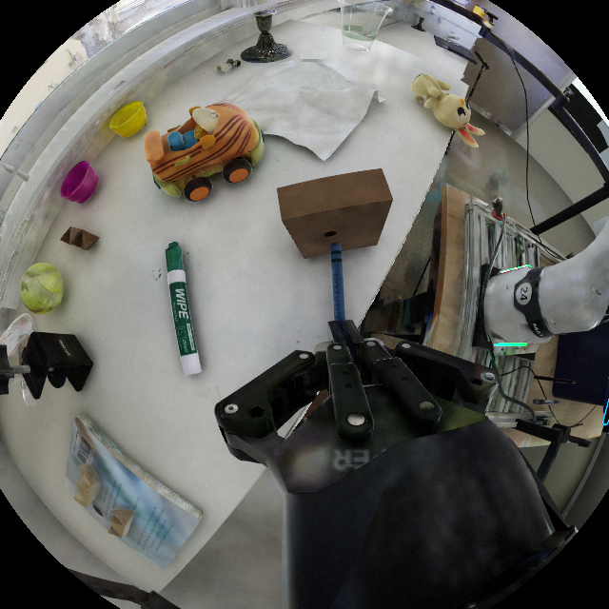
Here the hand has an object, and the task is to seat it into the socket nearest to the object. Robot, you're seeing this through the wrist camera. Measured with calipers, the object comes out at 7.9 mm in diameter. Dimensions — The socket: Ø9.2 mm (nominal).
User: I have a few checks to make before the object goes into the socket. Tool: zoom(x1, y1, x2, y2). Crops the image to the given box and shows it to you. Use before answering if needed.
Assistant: zoom(290, 200, 390, 300)
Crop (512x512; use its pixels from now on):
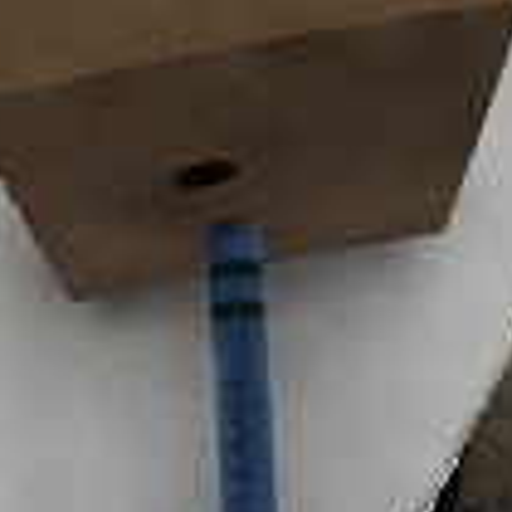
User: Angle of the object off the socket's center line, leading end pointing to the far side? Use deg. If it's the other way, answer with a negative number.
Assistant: -3
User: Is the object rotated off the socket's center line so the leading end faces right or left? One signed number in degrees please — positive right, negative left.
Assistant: 8
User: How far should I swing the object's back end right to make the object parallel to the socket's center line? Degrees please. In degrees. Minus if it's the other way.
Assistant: 8
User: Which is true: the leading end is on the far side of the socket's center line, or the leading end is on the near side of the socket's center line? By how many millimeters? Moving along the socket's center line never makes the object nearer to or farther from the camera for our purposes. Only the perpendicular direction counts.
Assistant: 7.8 mm to the far side
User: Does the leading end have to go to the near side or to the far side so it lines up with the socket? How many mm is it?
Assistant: 7.8 mm to the near side
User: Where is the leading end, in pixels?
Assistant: (231, 224)
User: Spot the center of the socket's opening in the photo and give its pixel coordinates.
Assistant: (205, 175)
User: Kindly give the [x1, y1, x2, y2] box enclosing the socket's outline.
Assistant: [172, 160, 238, 188]
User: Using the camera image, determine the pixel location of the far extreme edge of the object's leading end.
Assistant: (233, 231)
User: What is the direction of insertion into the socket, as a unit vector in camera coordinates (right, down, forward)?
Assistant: [-0.17, -0.98, 0.12]
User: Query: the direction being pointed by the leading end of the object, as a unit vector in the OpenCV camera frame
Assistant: [-0.04, -1.00, 0.04]
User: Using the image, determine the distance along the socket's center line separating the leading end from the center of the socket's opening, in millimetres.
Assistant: 5.0
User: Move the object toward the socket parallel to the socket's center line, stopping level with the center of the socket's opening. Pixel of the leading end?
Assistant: (224, 191)
